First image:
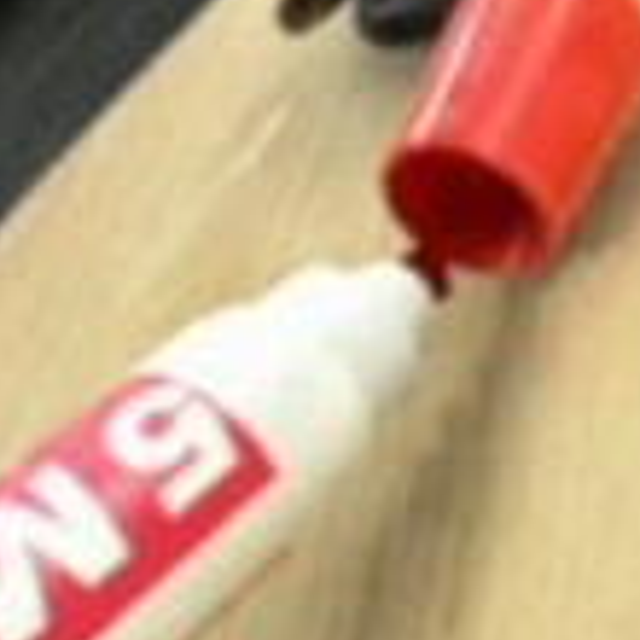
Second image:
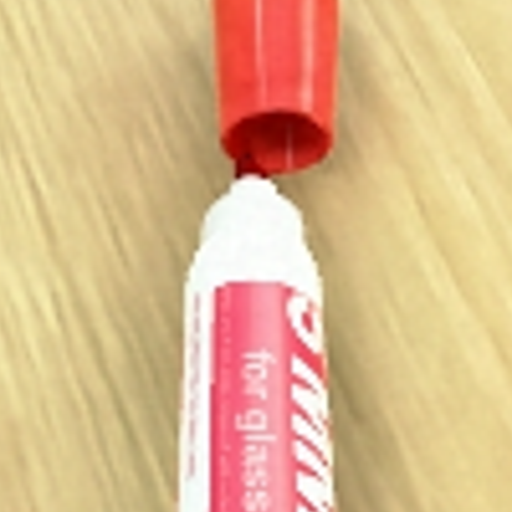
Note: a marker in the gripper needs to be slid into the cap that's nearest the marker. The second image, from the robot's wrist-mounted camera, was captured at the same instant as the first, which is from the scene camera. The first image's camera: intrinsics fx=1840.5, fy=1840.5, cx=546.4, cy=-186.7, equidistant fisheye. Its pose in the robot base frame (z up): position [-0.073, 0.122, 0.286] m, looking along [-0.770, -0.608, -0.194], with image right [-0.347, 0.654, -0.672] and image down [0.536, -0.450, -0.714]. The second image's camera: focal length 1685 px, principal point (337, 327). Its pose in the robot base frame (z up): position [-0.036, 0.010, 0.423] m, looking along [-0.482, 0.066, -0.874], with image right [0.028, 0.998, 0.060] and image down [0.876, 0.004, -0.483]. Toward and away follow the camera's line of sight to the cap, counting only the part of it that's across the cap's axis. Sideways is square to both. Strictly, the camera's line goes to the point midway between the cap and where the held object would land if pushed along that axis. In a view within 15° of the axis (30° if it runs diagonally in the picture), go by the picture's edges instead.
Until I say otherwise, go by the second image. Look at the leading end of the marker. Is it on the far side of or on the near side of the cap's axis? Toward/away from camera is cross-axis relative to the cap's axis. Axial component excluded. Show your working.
The second image: leading end at (247, 160), cap at (276, 142)
The first image: leading end at (438, 254), cap at (463, 211)
Let g be the gap along the axis, d the offset away from the second image's camera, and s the offset to the right in the second image
s ≈ -4.0 mm
In the second image it looks 2.3 mm out along the axis: 0.82 g + 0.58 d + 0.01 s = 2.3
In the first image it looks 0.0 mm across the axis (right is positive): 0.93 d + 0.37 s = 0.0
Solving: g = 1.7 mm, d = 1.6 mm
Final answer: Far side

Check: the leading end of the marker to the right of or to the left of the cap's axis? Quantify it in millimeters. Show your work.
Leading end at (247, 160), cap at (276, 142)
Gap along the axis ≈ 1.7 mm
Pushed straight in, it lands at (247, 149)
Its miss has a component of 29.9 px left
Scale that way ≈ 7.55 px/mm
Offset = 29.9 / 7.55 = 4.0 mm
Final answer: 4.0 mm left

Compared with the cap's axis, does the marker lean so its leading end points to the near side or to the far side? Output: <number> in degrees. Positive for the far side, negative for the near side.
16

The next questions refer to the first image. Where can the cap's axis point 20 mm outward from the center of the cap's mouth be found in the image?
(358, 397)

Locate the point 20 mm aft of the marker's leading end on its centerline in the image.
(286, 387)

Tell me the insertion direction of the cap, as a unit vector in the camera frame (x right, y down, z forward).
[0.35, -0.53, 0.77]

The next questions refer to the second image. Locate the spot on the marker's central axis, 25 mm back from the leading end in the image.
(248, 292)

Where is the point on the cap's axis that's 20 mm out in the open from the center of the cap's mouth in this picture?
(278, 272)

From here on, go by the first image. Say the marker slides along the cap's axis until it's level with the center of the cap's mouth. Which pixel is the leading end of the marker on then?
(447, 239)

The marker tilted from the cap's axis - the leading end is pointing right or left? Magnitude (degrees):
14° right

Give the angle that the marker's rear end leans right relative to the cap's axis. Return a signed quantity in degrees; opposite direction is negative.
-14
